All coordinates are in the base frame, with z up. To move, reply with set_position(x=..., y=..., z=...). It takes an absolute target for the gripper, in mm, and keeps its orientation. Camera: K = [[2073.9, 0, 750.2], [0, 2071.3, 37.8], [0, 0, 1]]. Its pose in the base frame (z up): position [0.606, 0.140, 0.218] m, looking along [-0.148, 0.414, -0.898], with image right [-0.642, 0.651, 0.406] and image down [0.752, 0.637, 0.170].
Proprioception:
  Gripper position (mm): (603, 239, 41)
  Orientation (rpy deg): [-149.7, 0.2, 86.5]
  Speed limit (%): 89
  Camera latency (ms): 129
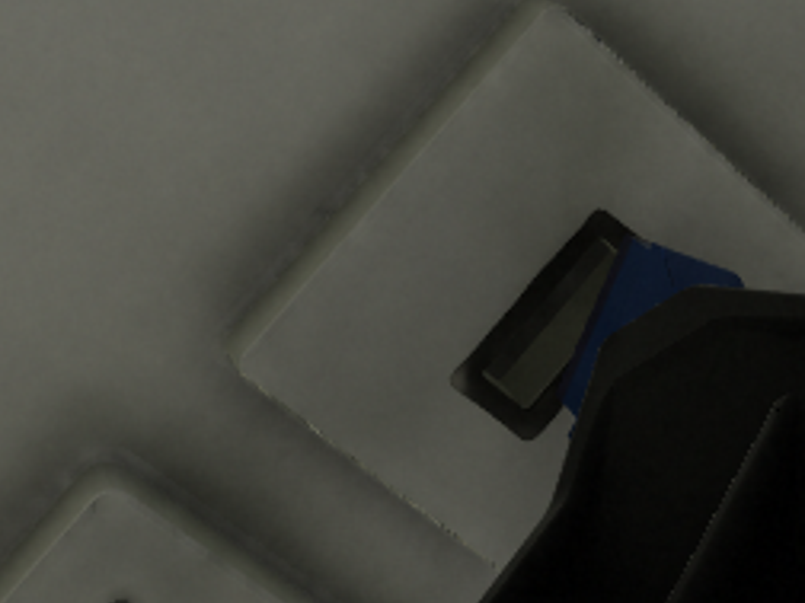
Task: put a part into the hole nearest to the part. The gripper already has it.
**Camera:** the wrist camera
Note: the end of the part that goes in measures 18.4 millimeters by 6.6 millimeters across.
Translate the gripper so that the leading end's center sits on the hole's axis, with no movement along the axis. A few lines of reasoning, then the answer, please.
Now at (603, 239, 41)
Move by (4, 0, 0)
x: 603 + 4 = 607
y: 239 + 0 = 239
z: 41 + 0 = 41
Answer: set_position(x=607, y=239, z=41)
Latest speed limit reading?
89%
